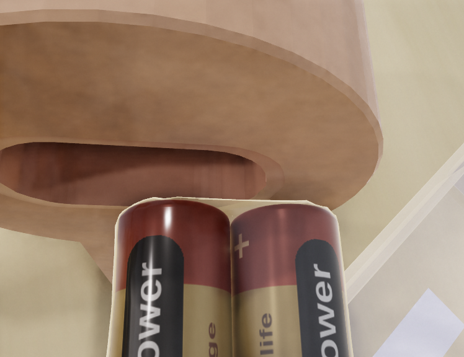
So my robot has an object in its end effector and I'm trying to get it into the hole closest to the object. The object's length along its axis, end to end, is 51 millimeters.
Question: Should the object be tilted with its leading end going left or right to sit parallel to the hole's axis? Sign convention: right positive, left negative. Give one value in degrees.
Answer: 0
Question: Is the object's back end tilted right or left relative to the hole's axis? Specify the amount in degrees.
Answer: 0°
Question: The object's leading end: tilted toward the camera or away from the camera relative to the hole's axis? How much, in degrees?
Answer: away, 1°
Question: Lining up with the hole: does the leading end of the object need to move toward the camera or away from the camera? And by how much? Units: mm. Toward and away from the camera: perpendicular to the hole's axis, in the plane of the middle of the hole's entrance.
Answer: toward, 3.6 mm
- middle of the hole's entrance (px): (133, 180)
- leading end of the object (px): (230, 209)
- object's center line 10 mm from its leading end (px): (232, 286)
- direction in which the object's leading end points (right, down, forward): [-0.03, -0.91, 0.41]
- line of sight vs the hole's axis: 67°
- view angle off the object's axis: 69°
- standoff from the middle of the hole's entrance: 2.4 mm
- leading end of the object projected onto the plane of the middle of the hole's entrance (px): (230, 192)
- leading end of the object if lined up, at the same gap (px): (132, 198)
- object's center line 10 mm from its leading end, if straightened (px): (231, 286)
